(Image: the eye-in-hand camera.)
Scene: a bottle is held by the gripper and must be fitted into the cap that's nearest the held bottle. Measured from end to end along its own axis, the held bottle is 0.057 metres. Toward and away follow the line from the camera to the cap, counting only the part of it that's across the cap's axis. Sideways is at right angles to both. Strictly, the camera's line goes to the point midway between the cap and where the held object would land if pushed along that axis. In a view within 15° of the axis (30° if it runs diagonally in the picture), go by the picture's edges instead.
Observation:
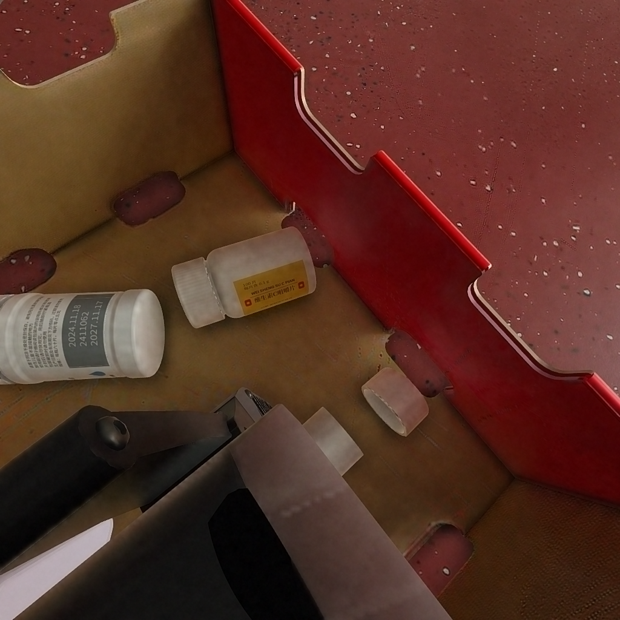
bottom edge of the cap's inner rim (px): (403, 433)

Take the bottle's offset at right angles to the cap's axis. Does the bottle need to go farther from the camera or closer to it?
Farther from the camera, by 14.1 mm.

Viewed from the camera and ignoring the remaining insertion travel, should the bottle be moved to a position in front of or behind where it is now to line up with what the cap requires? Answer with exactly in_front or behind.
behind
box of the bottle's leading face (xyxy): [322, 406, 363, 454]
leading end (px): (342, 430)

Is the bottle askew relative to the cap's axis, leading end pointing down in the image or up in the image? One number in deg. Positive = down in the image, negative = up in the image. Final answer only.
-0.8

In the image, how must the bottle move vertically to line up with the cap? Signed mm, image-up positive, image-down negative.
-5.8 mm
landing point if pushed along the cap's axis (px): (379, 396)
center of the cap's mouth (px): (383, 411)
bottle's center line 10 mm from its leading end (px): (325, 446)

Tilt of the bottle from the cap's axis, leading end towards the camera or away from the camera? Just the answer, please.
towards
